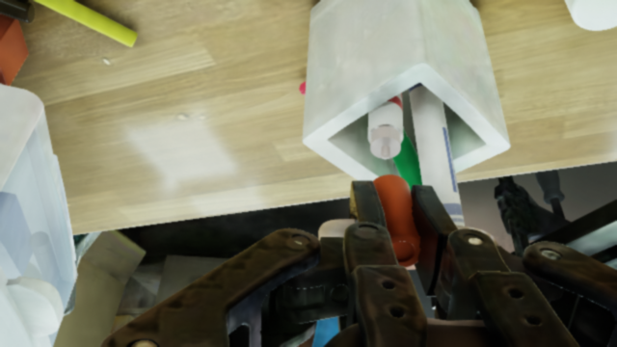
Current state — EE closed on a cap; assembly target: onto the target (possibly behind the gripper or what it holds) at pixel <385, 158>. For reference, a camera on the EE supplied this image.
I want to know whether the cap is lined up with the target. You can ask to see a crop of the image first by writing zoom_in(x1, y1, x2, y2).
zoom_in(290, 140, 470, 320)
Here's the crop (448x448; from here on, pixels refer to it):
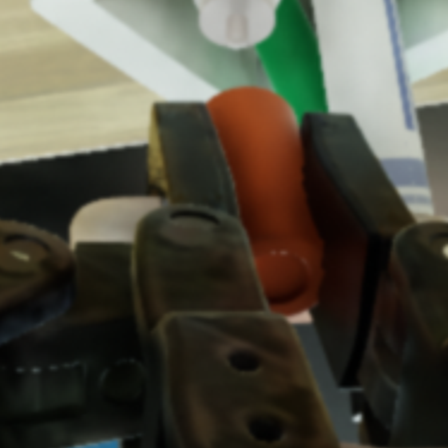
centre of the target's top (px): (237,45)
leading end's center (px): (243,130)
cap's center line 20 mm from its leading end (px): (262,214)
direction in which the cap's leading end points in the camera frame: [0.02, -0.54, 0.84]
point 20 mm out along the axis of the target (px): (242,153)
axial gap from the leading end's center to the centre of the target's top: 16 mm
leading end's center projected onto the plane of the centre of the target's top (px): (239,46)
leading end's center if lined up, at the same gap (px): (241,129)
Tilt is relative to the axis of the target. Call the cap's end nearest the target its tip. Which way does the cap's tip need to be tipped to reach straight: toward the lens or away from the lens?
Toward the lens, by 21°.
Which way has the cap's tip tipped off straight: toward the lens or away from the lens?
Away from the lens, by 21°.
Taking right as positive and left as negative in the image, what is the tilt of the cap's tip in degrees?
-5°
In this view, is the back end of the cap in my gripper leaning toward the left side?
No
